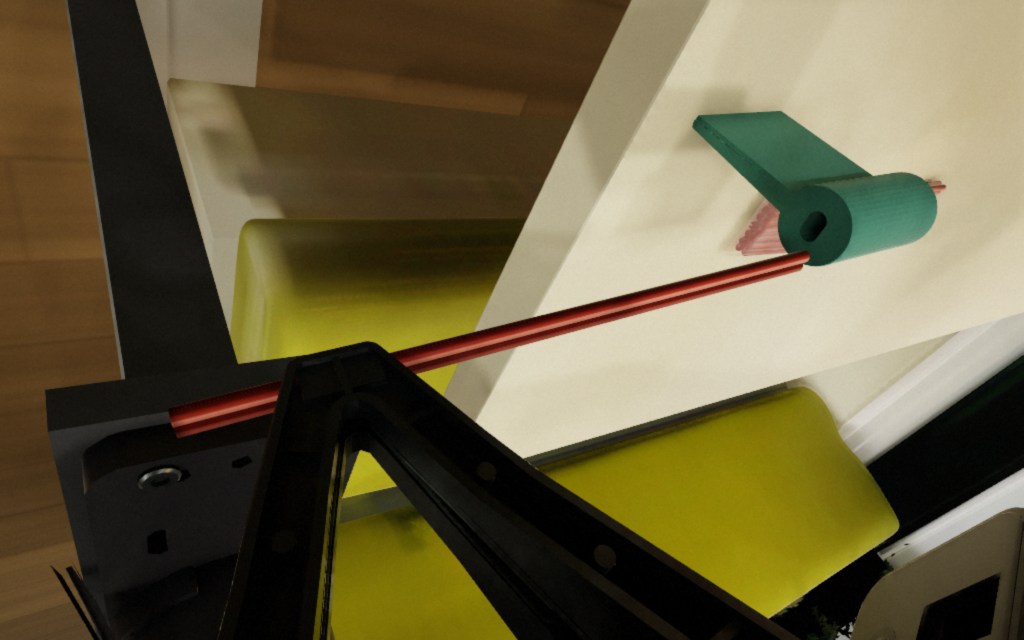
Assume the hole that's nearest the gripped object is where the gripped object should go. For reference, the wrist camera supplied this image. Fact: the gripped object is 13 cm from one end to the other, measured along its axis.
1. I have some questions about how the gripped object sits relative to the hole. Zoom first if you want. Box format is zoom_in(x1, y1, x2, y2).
zoom_in(710, 110, 930, 330)
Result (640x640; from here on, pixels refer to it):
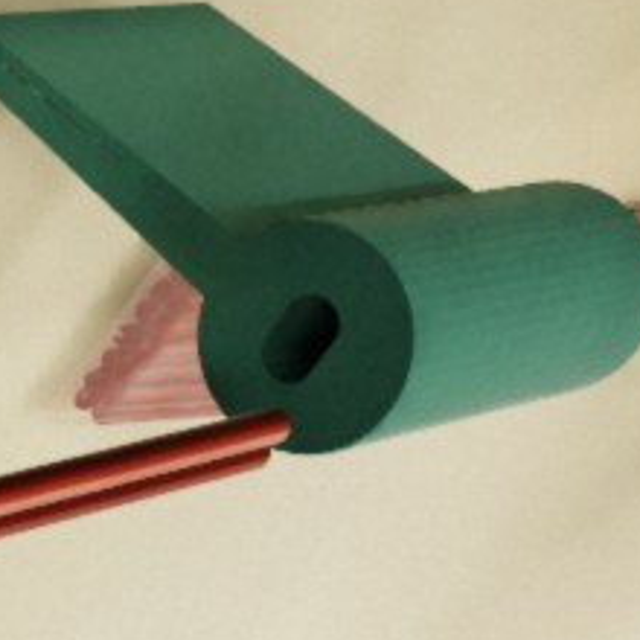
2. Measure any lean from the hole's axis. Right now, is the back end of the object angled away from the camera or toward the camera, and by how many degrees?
Away from the camera, 3.4 degrees
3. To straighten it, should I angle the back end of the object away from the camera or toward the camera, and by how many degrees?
Toward the camera, 3.4 degrees
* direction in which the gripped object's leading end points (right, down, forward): [0.88, -0.22, 0.42]
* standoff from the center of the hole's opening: 10 mm
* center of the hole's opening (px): (299, 339)
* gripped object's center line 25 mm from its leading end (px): (33, 498)
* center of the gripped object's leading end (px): (264, 438)
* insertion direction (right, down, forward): [0.86, -0.20, 0.47]
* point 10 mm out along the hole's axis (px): (222, 354)
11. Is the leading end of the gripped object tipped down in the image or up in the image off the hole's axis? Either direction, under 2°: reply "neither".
neither
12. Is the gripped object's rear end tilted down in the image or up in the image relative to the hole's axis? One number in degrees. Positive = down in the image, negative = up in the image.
0.8
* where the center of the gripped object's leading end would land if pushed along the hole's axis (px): (343, 419)
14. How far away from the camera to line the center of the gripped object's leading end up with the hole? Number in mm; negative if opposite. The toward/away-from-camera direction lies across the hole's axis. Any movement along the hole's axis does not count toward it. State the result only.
2
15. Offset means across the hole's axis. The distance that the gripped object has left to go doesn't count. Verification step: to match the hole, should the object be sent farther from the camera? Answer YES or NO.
YES
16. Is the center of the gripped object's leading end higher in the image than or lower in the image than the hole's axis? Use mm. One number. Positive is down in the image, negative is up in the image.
7
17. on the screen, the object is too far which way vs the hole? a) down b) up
a
